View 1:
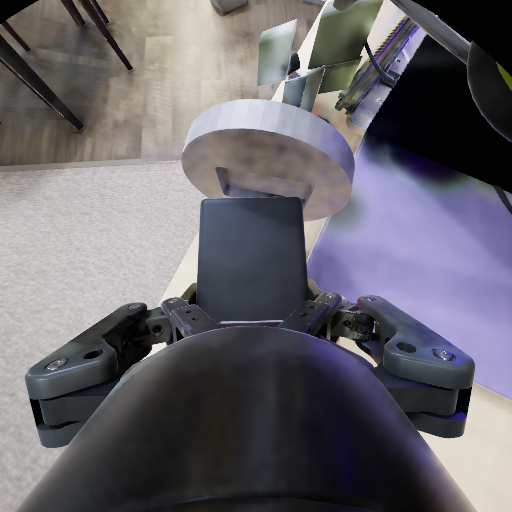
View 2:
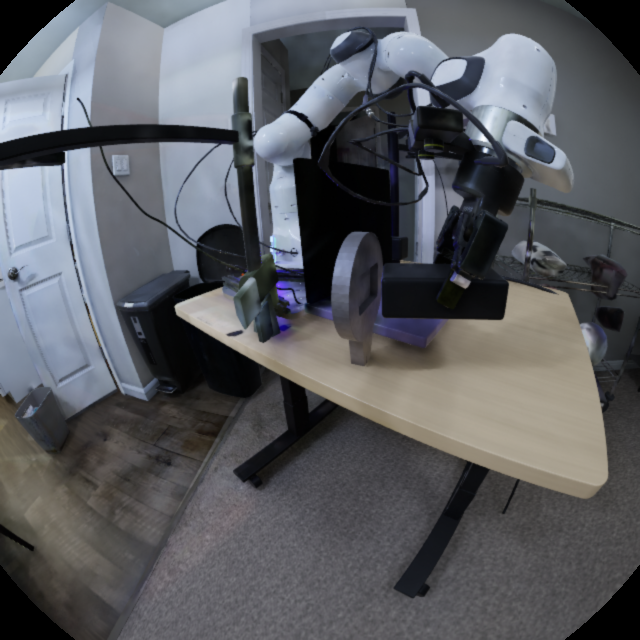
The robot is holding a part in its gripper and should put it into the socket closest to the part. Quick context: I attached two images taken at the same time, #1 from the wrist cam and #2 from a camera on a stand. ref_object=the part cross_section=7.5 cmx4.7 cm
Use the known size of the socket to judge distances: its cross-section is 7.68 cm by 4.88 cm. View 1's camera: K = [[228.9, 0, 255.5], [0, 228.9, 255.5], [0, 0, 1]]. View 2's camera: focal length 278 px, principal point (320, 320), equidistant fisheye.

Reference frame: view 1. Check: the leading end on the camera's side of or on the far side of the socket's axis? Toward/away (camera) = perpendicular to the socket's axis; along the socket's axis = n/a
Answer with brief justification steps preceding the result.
View 1: leading end at (251, 208), socket at (263, 190)
View 2: leading end at (382, 288), socket at (369, 287)
Let g be the gap along the axis, d the offset away from view 1's camera, and s the offset to the right in view 1
s ≈ -6.3 mm
In view 1 it looks 15.9 mm out along the axis: 0.89 g + 0.45 d + 0.01 s = 15.9
In view 2 it looks -0.4 mm across the axis (down is positive): 0.97 d - 0.24 s = -0.4
Solving: g = 18.9 mm, d = -2.0 mm
Answer: camera's side

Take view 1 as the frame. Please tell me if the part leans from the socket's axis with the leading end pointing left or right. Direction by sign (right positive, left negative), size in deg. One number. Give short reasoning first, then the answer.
Leading end at (251, 208)
50 mm back along its center line: (252, 269)
If it were straight, that would be at (238, 268)
The difference has a component of 14.2 px right
At about 1.3 px/mm, that's 14.2 / 1.3 = 10.9 mm
Its tail end leans asin(10.9 / 50) = 13° that way, so its leading end points left
Answer: -13

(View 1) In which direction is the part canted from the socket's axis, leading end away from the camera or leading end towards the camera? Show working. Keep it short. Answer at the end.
If it were straight, the part would be seen about 68° from end-on
It's seen about 65° from end-on
Its tail end leans 68 - 65 = 3° towards the camera, so its leading end points away from the camera
Answer: away

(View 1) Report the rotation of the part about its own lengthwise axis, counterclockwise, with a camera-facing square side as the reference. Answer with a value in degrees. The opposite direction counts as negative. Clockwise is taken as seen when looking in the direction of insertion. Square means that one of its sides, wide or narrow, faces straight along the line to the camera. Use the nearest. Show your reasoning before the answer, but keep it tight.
Across its leading end, its midline runs from (207, 209) to (296, 208)
Square to the camera, that would run from (207, 209) to (295, 208)
So it's rolled about 1° counterclockwise
Answer: +1
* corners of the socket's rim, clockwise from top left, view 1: (214, 165), (316, 184), (303, 210), (223, 195)
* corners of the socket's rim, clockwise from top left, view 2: (358, 276), (377, 261), (377, 295), (359, 317)
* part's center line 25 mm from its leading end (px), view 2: (403, 288)
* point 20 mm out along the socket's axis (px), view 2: (384, 289)
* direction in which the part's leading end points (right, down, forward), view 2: [-0.96, -0.02, 0.26]
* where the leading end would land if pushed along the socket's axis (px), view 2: (367, 286)
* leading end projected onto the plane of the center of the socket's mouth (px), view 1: (256, 188)

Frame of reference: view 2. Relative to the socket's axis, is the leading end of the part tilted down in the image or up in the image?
down

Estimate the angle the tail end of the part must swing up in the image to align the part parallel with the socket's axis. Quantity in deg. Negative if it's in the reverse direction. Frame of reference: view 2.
-6
